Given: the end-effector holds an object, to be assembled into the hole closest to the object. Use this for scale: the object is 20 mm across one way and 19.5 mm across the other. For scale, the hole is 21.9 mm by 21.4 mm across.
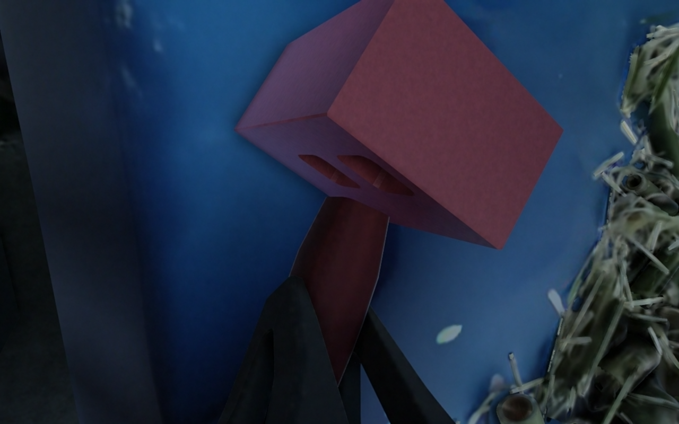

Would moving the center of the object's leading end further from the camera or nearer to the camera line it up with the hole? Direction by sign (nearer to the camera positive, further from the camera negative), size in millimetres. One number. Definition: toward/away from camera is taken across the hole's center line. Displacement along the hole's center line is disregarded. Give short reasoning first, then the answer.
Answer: Leading end at (357, 206), hole at (374, 175)
Gap along the axis ≈ 11.3 mm
Pushed straight in, it lands at (376, 173)
Its miss has a component of 2.0 px nearer to the camera
Scale that way ≈ 0.82 px/mm
Offset = 2.0 / 0.82 = 2.4 mm
Answer: -2.4
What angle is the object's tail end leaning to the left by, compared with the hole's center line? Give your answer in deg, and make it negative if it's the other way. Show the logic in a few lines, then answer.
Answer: Leading end at (357, 206)
20 mm back along its center line: (334, 272)
If it were straight, that would be at (322, 267)
The difference has a component of 12.9 px to the right
At about 3.52 px/mm, that's 12.9 / 3.52 = 3.7 mm
Its tail end leans asin(3.7 / 20) = 11° that way, so its leading end points to the left
Answer: -11
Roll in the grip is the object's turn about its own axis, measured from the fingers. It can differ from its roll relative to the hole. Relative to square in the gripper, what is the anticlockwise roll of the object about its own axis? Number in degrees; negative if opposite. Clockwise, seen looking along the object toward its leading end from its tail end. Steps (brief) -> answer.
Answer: Across its leading end, its midline runs from (334, 196) to (379, 216)
Square in the fingers, that would run from (334, 196) to (378, 216)
So it's rolled about 1° anticlockwise
Answer: +1
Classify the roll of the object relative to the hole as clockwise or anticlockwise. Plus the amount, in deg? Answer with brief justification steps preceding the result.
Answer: Across its leading end, its midline runs from (334, 196) to (379, 216)
Matched to the hole, that would run from (334, 196) to (379, 216)
So it's rolled about 0°
Answer: 0 degrees
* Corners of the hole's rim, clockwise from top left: (332, 154), (366, 155), (420, 197), (382, 191)
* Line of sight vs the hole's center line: 76 degrees
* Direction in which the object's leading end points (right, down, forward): [0.33, -0.93, 0.14]
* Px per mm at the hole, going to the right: 3.3
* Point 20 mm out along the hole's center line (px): (341, 233)
